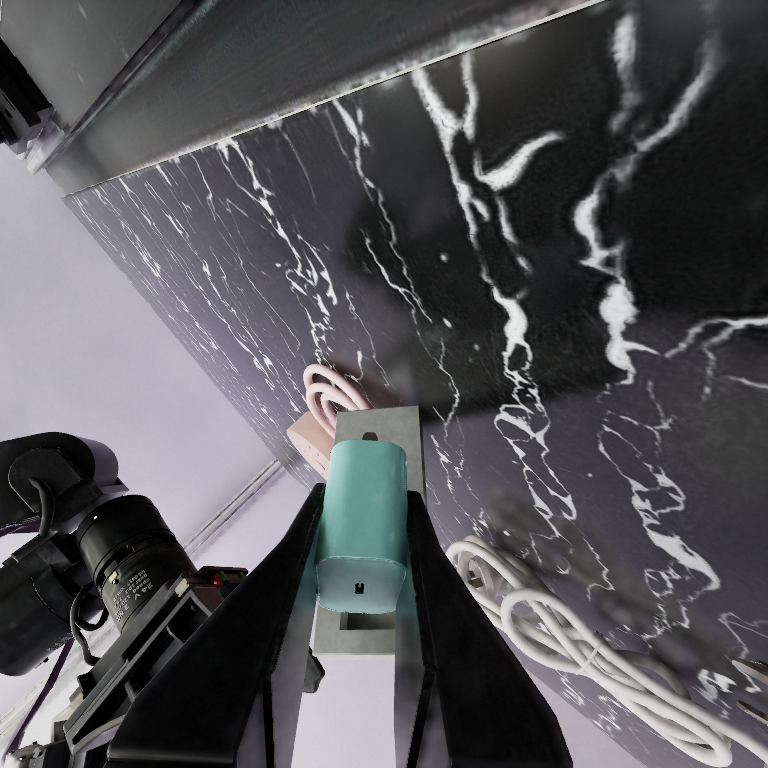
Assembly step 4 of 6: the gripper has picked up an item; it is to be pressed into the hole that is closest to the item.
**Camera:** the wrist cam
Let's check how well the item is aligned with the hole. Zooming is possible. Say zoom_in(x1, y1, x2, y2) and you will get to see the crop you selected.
zoom_in(260, 490, 460, 690)
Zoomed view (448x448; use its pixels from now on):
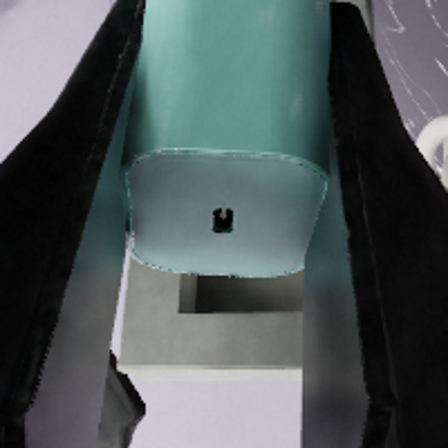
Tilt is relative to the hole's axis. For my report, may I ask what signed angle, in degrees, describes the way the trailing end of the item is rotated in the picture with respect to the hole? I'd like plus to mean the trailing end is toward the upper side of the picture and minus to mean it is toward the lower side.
+8°
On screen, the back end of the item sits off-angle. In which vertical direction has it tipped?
Up
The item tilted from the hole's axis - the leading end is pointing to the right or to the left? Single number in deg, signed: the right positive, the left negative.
-13
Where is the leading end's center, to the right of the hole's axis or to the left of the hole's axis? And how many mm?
0.0 mm
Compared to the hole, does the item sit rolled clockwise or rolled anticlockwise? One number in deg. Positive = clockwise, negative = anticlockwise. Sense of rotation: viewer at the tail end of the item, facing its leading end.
1
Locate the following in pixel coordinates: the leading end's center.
(227, 142)
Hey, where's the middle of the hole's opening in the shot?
(256, 186)
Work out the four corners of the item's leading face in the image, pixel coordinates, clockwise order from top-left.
(183, 30), (287, 36), (282, 279), (154, 272)
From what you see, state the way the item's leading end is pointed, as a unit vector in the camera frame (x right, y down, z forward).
[-0.08, 0.74, 0.67]
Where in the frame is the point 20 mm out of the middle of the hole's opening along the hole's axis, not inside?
(237, 157)
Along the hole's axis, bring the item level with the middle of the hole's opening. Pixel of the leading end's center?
(256, 186)
